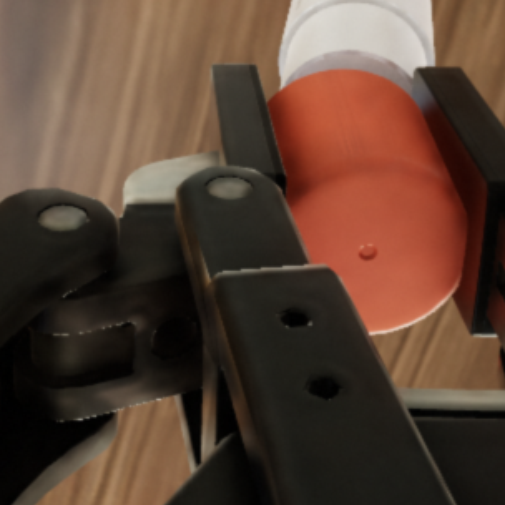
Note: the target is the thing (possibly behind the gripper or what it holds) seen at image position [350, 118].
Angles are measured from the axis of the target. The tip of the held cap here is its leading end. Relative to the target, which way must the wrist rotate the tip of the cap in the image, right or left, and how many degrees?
Right, 11 degrees

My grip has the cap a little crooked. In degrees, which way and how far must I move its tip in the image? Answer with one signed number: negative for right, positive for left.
-11°

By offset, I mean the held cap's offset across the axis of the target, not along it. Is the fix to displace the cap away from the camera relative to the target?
No

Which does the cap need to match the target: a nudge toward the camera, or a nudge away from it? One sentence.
It needs a nudge toward the camera.

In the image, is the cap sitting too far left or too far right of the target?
Left
